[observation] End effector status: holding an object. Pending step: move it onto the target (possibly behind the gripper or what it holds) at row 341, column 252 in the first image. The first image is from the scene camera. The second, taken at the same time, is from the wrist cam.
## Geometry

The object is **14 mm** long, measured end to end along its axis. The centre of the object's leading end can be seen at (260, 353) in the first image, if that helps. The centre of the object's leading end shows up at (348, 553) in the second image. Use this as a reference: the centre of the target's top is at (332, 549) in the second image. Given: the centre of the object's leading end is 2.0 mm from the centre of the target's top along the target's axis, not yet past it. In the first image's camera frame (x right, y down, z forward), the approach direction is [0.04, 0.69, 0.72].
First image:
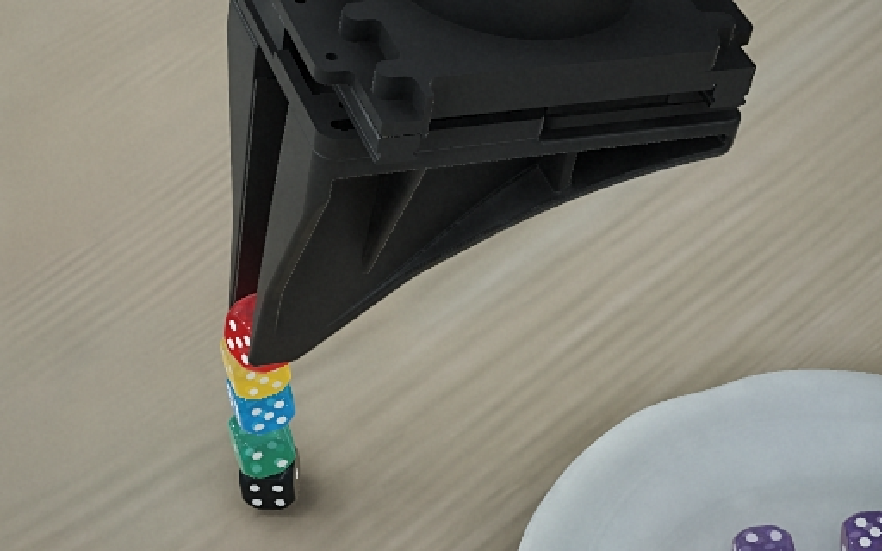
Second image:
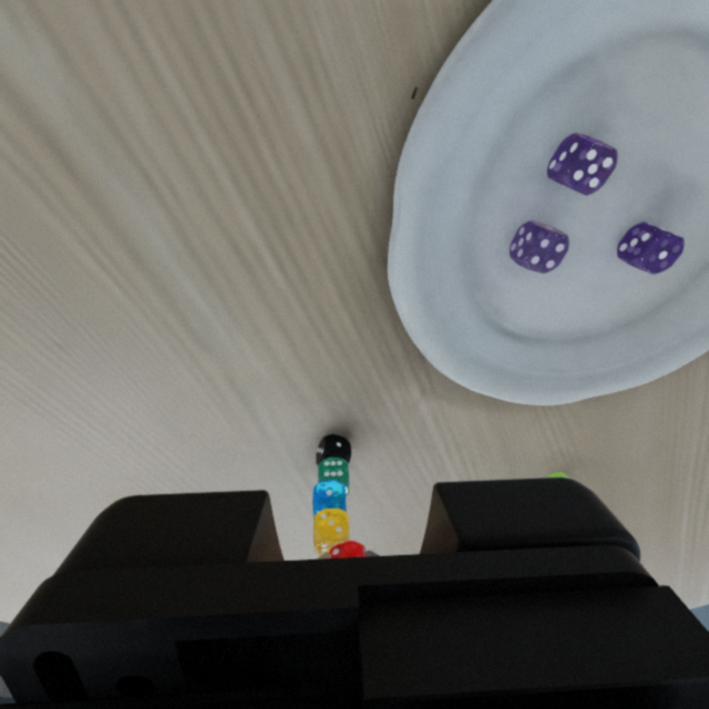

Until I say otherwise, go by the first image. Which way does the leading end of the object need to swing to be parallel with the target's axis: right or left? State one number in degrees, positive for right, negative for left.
12
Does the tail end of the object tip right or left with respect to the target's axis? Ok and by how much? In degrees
right, 12°
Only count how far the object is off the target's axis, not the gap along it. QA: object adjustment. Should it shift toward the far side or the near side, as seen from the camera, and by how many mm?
Far side, 6.3 mm
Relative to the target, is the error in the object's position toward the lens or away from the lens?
Toward the lens
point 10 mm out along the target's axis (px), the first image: (247, 313)
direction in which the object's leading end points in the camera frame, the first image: [-0.15, 0.75, 0.65]
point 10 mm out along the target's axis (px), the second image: (332, 576)
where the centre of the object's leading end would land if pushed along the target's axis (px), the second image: (348, 548)
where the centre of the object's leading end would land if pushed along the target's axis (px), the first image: (261, 359)
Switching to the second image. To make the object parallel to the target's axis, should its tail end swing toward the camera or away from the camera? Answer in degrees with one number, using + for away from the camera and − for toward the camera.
12
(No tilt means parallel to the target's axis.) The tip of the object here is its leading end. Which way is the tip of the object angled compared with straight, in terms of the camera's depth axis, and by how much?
Away from the camera, 12°
